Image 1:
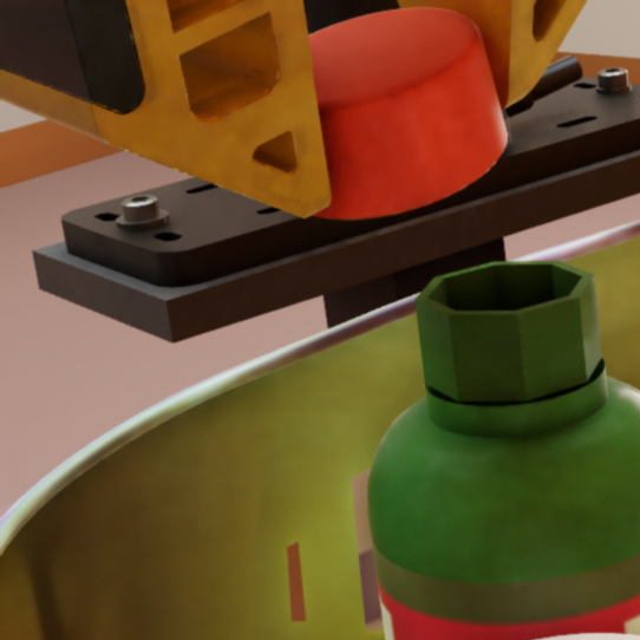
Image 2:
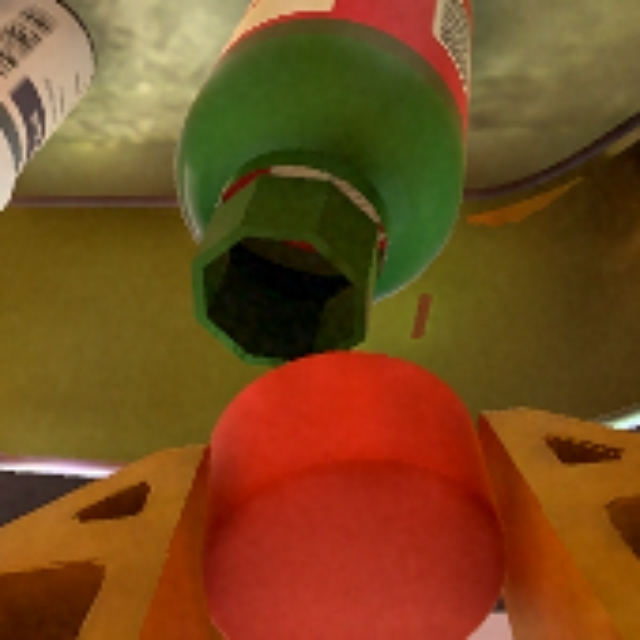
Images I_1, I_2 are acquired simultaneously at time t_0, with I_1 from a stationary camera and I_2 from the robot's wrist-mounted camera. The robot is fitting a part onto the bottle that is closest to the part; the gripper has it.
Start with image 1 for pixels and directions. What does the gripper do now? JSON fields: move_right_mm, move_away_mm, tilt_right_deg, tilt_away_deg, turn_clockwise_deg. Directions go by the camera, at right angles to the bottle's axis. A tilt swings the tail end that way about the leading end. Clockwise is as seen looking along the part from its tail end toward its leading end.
{"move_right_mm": 11.2, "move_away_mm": 0.5, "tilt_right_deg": 8, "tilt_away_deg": 11, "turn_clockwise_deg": 0}
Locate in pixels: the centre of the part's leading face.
(397, 165)
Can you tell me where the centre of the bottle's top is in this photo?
(505, 286)
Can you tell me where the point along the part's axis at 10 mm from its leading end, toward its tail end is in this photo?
(375, 89)
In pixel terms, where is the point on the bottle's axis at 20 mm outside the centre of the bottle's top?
(487, 127)
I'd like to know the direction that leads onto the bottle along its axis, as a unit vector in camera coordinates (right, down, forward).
[0.09, 0.94, 0.33]
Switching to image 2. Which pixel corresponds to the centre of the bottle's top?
(277, 302)
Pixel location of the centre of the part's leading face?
(343, 458)
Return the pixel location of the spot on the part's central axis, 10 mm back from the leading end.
(351, 539)
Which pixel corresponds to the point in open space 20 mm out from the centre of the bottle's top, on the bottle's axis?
(235, 437)
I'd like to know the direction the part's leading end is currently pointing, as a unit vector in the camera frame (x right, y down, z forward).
[-0.06, -0.39, 0.92]
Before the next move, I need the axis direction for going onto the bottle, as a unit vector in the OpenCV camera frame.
[0.16, -0.47, 0.87]
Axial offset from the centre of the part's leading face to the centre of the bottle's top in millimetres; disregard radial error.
16.7 mm
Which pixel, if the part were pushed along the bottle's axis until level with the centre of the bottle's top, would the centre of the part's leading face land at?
(363, 343)
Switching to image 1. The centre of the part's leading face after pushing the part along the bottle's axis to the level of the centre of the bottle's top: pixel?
(414, 297)
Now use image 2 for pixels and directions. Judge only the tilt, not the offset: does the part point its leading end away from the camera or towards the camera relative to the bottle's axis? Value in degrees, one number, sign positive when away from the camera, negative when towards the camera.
8
